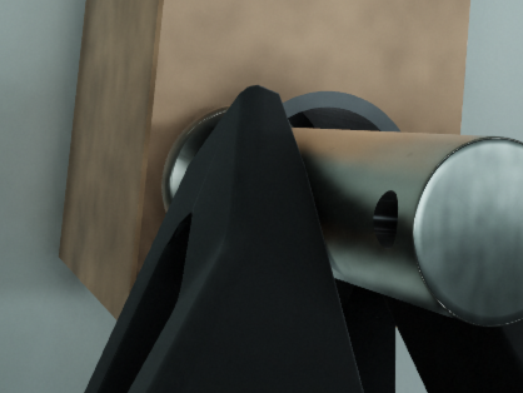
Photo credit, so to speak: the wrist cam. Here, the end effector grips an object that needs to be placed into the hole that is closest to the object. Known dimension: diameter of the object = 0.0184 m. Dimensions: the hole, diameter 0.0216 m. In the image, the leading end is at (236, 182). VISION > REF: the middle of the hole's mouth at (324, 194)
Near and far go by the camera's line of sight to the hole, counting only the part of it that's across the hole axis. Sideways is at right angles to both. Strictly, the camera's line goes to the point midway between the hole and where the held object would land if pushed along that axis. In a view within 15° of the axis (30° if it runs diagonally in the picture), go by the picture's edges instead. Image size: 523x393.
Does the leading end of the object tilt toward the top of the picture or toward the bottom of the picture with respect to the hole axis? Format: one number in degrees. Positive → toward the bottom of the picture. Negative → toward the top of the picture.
+4
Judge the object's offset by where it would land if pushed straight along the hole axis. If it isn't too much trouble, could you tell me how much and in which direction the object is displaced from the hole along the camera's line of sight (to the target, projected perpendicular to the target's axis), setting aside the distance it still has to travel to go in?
11.9 mm toward the camera
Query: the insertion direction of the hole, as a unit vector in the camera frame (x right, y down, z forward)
[-0.40, 0.06, 0.92]
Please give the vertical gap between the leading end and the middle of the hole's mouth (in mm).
1.5 mm
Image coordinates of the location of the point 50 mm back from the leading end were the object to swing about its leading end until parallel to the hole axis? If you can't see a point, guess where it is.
(418, 257)
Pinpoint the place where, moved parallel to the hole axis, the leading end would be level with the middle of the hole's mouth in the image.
(232, 180)
